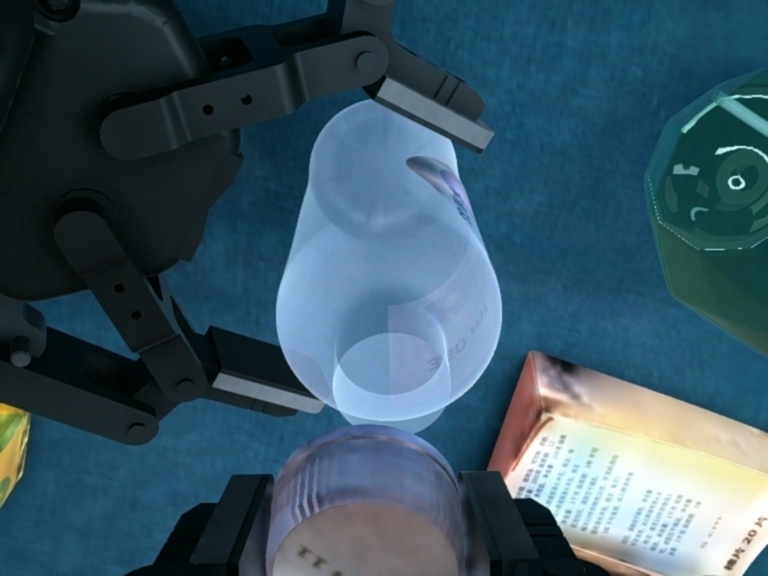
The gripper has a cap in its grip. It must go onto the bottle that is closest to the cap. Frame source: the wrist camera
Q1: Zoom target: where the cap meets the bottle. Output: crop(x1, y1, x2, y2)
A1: crop(150, 196, 530, 576)
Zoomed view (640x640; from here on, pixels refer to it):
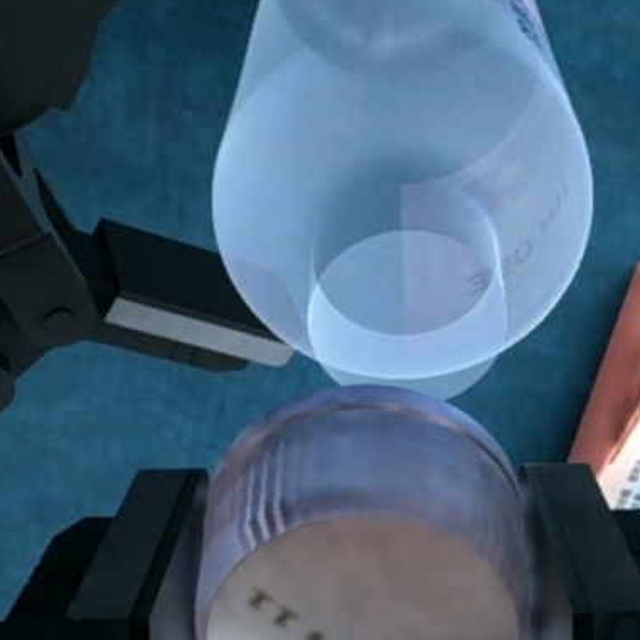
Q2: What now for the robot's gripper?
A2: Tilt the cap's back end 4° towards the camera, pivoting on its leading end. Shift the cap 6 mm right and 5 mm towards the camera. Then slide it straight on.
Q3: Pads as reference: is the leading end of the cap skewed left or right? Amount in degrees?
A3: 0°
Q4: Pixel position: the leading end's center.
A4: (364, 514)
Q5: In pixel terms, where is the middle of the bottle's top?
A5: (407, 320)
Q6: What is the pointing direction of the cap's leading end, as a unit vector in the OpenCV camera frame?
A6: [-0.02, -0.43, 0.90]
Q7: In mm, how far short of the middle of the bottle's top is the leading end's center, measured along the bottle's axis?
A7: 34 mm
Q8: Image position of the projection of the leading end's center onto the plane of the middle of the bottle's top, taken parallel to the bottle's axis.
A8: (362, 354)
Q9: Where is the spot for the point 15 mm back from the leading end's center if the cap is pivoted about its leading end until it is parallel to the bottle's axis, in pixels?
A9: (365, 609)
